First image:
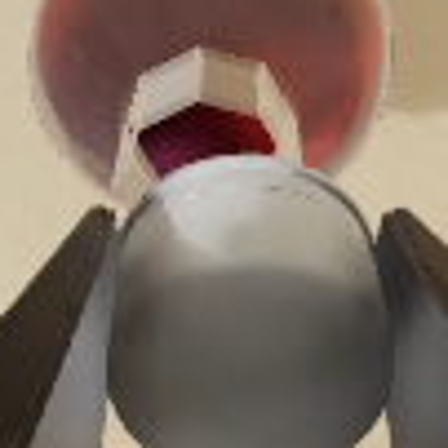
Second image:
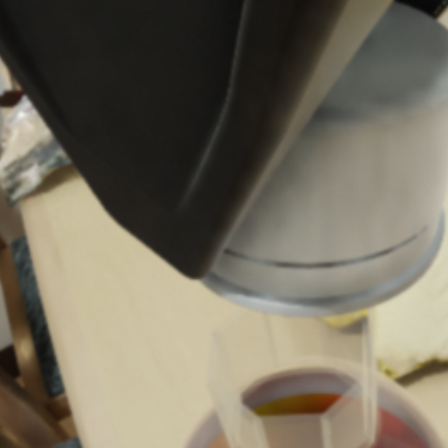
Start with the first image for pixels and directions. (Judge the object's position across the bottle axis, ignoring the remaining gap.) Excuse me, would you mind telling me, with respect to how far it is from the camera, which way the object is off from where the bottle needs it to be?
Too far from the camera
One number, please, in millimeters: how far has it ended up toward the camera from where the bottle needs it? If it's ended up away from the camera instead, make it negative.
-2.5 mm
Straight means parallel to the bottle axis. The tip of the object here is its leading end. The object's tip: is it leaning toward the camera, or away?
toward
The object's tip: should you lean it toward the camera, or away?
away
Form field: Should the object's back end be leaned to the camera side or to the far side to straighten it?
The back end should be leaned 4° to the camera side.
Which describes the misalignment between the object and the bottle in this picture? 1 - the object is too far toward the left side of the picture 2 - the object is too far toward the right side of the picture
2
